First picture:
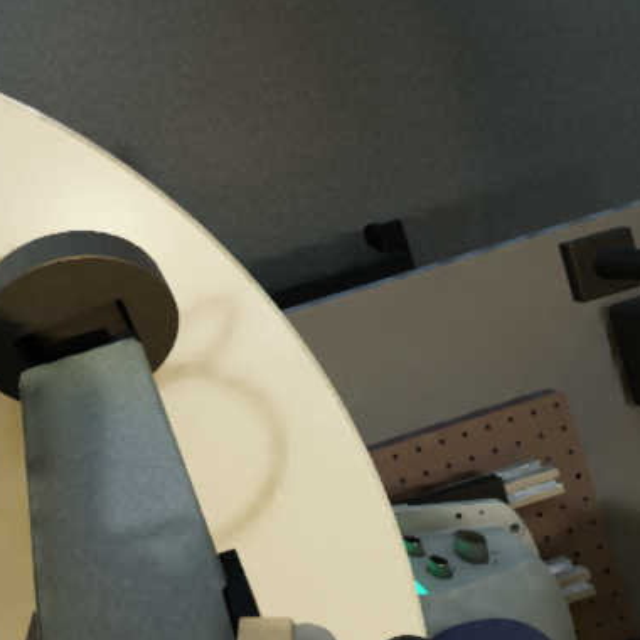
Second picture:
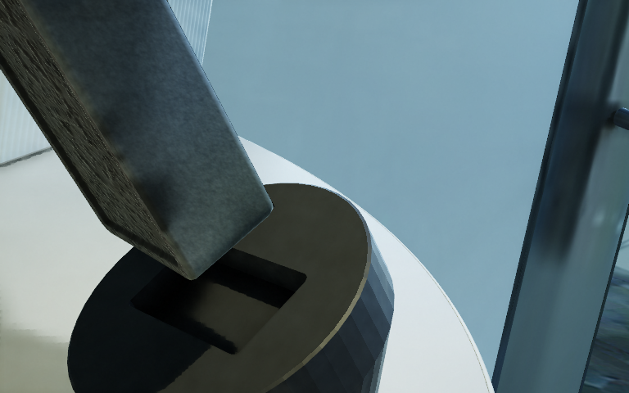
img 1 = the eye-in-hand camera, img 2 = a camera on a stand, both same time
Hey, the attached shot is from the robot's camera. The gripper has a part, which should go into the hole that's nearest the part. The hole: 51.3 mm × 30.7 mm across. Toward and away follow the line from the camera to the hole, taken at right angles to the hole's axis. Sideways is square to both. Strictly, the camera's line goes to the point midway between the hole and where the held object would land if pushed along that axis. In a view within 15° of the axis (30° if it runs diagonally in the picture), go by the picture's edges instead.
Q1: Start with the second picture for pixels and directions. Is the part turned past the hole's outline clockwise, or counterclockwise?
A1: clockwise

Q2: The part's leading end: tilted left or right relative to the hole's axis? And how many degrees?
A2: 1° left

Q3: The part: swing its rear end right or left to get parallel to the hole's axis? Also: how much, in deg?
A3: 1° left

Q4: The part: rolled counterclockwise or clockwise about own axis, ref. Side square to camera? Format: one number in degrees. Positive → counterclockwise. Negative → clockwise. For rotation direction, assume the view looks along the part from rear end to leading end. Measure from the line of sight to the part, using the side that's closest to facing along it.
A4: +18

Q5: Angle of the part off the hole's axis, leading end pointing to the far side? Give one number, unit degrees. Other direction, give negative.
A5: -1

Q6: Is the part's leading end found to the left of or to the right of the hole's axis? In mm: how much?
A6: 3.7 mm right

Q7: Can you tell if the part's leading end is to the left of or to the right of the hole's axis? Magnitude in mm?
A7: 3.7 mm right

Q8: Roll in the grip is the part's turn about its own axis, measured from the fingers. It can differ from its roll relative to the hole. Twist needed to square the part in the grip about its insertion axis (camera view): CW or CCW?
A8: CCW

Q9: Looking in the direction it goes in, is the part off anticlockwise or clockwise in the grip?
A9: clockwise
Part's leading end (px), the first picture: (86, 374)
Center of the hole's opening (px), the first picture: (78, 341)
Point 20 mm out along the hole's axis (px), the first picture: (85, 375)
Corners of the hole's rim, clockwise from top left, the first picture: (11, 340), (120, 297), (141, 342), (39, 381)
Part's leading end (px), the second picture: (190, 225)
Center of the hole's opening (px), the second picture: (214, 290)
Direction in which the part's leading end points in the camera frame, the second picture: [0.37, 0.75, 0.54]
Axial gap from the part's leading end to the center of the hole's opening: 22.5 mm
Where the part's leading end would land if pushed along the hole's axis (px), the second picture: (225, 283)
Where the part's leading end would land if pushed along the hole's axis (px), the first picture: (77, 335)
